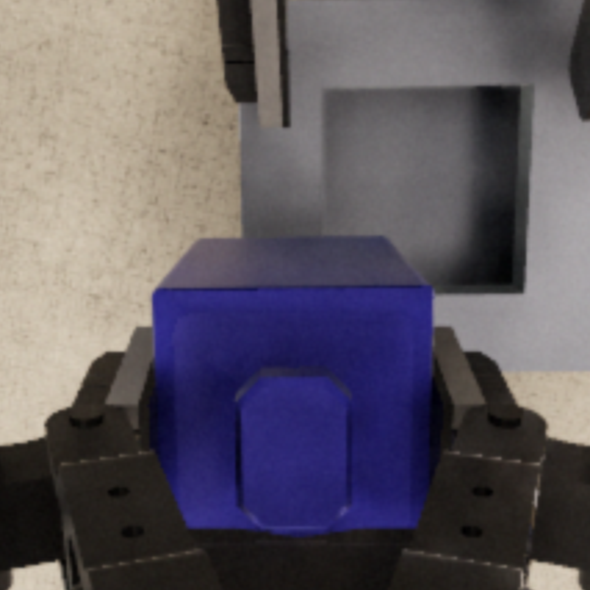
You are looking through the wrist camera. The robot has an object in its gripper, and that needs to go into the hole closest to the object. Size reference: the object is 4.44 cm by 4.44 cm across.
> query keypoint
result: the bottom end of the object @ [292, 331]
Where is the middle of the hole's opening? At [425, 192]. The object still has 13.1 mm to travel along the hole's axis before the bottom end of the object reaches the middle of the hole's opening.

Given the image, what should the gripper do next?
Shift the object 31.5 mm right and 31.2 mm toward the top of the picture. Then push it straight in.

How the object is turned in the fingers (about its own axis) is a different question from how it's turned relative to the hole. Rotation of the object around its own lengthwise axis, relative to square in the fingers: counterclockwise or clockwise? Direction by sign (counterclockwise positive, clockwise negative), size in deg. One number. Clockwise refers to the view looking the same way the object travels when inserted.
1

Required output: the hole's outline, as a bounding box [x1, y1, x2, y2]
[321, 82, 535, 296]

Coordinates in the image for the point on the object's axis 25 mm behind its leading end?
[292, 354]

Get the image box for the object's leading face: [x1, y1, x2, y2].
[194, 235, 388, 423]

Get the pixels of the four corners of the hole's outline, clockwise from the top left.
[321, 86], [535, 82], [525, 294], [322, 296]

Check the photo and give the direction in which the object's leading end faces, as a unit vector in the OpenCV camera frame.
[0.01, -0.24, 0.97]

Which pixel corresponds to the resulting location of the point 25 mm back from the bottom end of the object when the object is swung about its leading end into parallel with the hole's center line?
[290, 355]

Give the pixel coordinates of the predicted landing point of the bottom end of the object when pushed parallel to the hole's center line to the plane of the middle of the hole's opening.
[292, 321]
